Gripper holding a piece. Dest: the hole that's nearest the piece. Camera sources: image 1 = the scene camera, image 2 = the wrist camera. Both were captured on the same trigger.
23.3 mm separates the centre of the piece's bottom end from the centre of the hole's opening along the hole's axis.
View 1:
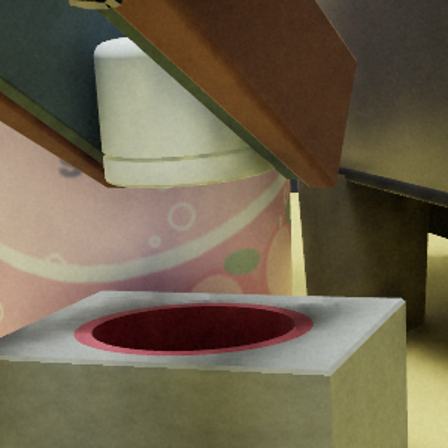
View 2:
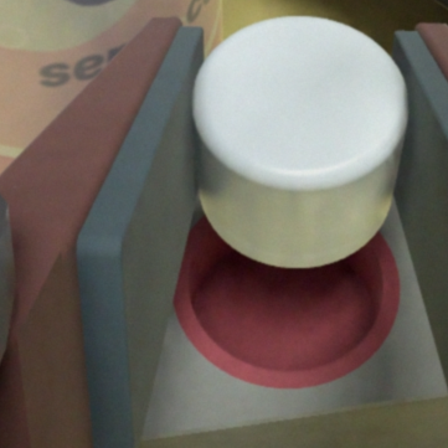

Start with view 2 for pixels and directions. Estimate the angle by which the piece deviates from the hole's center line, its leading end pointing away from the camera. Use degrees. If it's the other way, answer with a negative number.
4
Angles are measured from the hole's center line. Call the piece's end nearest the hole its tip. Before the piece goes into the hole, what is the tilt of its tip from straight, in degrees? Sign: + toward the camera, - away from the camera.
-4°
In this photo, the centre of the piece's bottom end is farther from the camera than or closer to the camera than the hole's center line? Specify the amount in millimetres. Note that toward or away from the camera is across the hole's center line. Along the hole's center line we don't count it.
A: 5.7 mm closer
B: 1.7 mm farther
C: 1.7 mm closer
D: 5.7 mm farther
B
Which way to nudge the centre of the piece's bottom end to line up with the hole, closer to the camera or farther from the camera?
closer
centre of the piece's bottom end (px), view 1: (194, 171)
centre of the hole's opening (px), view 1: (193, 326)
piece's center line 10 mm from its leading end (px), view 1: (187, 104)
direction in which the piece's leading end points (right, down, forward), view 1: [0.10, 0.97, 0.23]
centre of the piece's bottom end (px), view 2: (295, 182)
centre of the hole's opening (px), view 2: (286, 278)
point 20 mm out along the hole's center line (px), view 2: (291, 206)
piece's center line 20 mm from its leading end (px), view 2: (300, 90)
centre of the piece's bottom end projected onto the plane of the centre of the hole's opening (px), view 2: (288, 269)
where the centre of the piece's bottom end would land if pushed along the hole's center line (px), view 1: (201, 324)
